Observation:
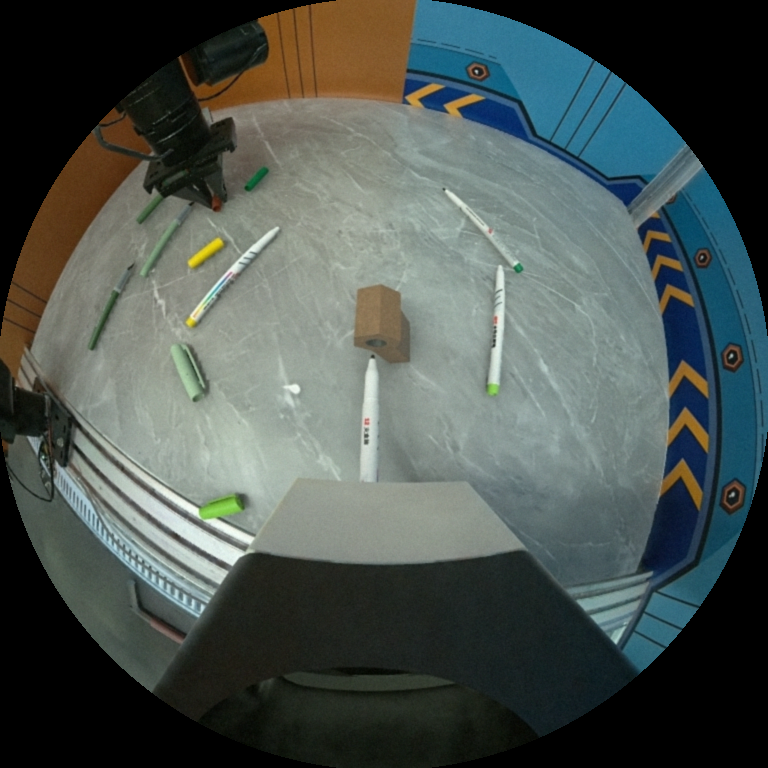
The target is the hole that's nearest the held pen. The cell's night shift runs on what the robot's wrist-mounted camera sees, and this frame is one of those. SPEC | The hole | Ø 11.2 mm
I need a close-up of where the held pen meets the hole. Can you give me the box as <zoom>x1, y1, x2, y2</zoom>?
<zoom>330, 320, 430, 420</zoom>
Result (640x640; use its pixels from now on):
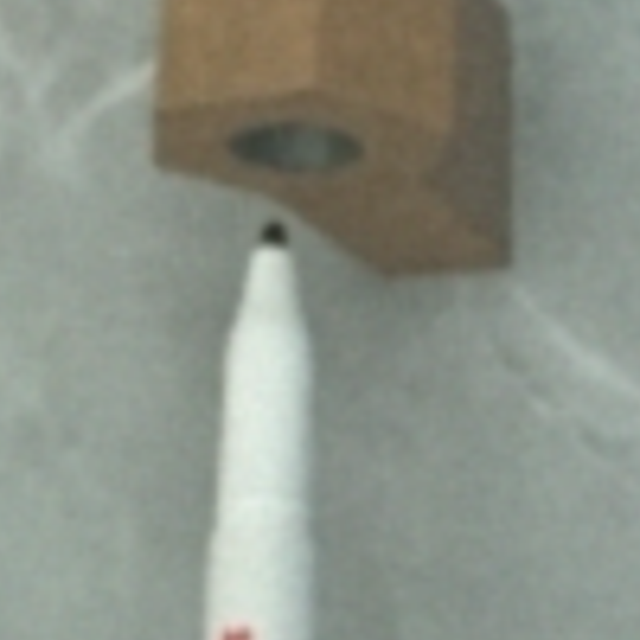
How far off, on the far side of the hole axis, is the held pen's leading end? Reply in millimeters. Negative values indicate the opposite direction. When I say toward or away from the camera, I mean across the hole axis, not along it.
8
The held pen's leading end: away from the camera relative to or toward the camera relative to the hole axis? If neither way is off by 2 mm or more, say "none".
away
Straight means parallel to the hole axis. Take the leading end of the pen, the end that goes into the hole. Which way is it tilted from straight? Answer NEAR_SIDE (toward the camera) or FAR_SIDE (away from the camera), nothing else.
FAR_SIDE
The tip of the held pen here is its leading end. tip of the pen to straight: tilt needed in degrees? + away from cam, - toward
-11°
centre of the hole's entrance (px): (295, 148)
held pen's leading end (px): (274, 221)
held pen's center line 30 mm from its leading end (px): (263, 507)
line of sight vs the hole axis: 70°
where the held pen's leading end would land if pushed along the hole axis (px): (276, 176)
